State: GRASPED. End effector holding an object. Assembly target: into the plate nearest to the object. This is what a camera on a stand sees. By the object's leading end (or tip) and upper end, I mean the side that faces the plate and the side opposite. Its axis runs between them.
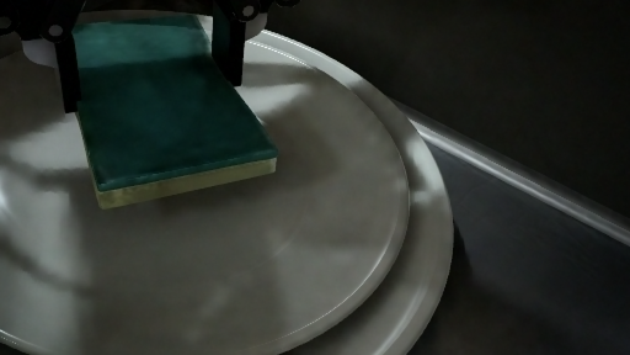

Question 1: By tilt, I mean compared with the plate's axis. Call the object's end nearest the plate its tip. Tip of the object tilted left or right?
Right
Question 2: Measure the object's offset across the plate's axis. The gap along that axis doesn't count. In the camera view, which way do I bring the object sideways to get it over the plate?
To the right
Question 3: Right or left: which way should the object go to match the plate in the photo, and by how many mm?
Right, 8.5 mm
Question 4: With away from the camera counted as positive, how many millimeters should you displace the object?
-28.0 mm
